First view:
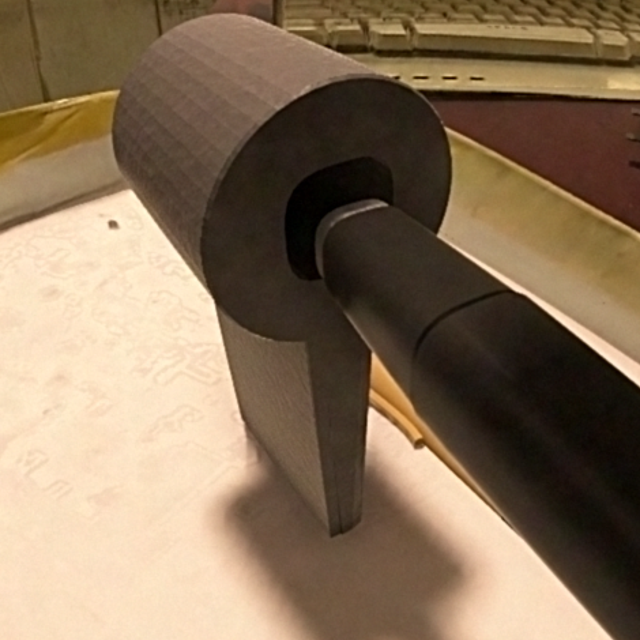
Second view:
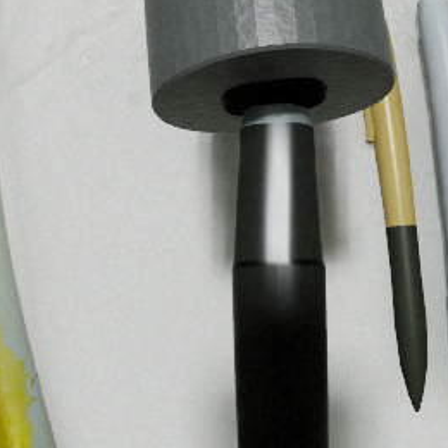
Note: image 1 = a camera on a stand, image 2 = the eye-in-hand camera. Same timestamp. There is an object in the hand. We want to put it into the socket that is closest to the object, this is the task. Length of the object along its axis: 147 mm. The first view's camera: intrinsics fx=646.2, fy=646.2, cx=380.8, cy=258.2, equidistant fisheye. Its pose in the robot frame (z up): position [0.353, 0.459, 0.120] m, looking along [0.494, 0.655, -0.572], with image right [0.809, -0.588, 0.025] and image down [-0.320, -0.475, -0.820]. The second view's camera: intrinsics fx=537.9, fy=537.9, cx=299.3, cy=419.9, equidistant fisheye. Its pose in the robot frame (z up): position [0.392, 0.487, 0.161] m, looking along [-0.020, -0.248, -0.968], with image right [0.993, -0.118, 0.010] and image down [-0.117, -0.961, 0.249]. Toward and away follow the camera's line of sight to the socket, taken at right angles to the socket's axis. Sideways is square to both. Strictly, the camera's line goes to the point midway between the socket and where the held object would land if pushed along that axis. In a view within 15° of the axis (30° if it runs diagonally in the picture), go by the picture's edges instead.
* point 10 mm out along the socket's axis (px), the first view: [387, 256]
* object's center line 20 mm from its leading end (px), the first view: [441, 325]
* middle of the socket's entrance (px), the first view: [341, 219]
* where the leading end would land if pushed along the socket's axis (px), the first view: [342, 230]
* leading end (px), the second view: [276, 114]
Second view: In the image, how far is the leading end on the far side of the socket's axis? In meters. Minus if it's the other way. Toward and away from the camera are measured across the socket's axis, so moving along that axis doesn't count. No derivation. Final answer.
0.0016
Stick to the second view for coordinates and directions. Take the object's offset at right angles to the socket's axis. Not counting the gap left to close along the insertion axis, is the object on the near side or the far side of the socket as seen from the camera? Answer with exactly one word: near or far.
far
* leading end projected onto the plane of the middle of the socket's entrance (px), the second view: [275, 101]
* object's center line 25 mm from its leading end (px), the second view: [279, 263]
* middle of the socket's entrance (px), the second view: [274, 98]
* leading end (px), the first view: [351, 238]
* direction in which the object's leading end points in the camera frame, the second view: [-0.02, -0.97, -0.23]
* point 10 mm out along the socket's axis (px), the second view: [281, 155]
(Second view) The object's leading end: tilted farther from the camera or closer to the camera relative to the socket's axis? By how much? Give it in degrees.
1° farther
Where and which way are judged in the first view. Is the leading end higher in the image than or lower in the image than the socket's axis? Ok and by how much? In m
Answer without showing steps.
0.0010 m lower
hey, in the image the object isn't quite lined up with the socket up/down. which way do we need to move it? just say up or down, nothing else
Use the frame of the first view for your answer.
up
